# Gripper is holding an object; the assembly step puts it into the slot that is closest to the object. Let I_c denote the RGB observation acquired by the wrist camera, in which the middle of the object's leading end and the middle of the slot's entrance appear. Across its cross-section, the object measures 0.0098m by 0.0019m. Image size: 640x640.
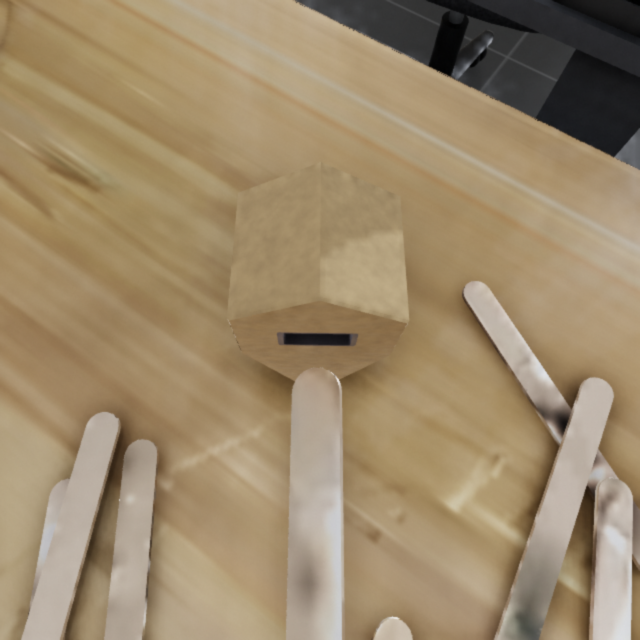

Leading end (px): (316, 368)
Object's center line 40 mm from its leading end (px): (315, 598)
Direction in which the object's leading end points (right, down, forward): [0.00, -0.94, 0.33]
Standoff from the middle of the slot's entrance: 8.5 mm
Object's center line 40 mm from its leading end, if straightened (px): (314, 601)
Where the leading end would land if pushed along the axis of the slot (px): (317, 328)
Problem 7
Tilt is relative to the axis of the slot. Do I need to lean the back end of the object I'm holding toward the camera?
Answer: Yes.
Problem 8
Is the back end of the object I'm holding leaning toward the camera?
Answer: No.
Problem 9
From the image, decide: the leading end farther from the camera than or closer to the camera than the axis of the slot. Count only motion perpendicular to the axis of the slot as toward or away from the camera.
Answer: Closer
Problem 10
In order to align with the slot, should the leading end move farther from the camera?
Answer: Yes
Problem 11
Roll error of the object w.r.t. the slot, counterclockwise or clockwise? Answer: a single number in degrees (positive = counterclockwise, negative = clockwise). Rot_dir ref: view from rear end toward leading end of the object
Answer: +19
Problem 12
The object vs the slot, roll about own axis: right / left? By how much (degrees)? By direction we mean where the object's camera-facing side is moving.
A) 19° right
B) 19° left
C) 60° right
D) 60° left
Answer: B
